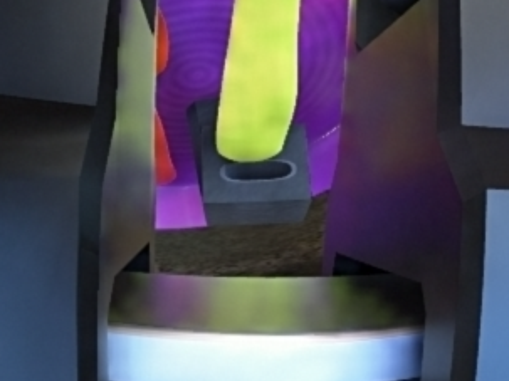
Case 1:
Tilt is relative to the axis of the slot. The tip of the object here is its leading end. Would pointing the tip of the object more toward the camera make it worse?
Yes
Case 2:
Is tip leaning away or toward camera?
toward
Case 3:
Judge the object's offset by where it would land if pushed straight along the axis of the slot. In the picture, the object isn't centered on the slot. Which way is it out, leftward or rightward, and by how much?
Leftward, 3.1 mm
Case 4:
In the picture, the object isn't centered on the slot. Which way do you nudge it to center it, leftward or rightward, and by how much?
Rightward, 3.1 mm
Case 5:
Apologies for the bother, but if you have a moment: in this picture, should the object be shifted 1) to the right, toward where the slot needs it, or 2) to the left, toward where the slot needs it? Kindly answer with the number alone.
1
